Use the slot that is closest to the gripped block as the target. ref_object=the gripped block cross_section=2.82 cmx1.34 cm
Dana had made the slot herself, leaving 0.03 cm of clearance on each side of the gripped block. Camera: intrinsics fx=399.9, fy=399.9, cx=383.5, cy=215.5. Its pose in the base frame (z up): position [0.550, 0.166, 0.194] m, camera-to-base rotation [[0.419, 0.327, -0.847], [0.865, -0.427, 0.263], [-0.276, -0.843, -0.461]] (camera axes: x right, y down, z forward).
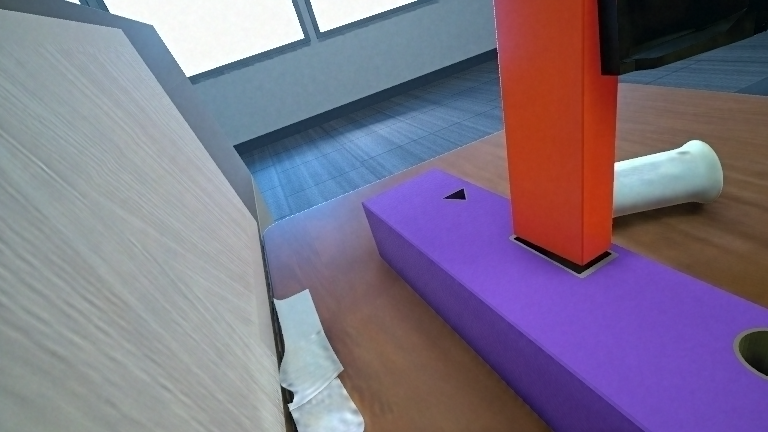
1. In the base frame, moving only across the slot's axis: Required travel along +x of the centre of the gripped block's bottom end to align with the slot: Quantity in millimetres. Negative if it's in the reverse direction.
-0.1
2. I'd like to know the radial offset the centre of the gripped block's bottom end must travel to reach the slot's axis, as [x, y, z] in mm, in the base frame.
[-0.1, -0.1, 0.0]
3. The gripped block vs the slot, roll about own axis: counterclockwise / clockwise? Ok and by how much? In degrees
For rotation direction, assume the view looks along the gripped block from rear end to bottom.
Counterclockwise, 3 deg
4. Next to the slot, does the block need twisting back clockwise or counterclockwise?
clockwise
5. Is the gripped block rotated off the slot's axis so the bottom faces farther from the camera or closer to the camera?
Closer
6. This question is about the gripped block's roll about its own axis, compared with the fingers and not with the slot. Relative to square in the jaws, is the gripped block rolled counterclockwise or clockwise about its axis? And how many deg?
Counterclockwise, 1 deg
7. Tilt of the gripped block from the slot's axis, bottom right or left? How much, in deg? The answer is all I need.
Left, 3 deg
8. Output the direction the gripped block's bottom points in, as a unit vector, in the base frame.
[0.00, -0.07, -1.00]
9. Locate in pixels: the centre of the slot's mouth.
(558, 245)
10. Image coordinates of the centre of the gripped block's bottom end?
(558, 241)
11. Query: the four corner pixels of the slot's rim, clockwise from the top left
(512, 238), (542, 221), (612, 253), (579, 274)
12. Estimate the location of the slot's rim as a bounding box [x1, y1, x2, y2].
[512, 221, 612, 274]
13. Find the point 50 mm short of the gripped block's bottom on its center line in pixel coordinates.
(554, 89)
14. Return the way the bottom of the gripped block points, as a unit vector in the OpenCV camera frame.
[0.22, 0.87, 0.44]
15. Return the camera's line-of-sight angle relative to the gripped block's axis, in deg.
57 deg
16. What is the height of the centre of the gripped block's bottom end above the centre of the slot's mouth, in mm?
1.8 mm
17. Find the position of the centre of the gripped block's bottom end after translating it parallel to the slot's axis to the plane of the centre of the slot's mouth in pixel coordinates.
(559, 245)
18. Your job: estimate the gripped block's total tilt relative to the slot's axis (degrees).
4 deg
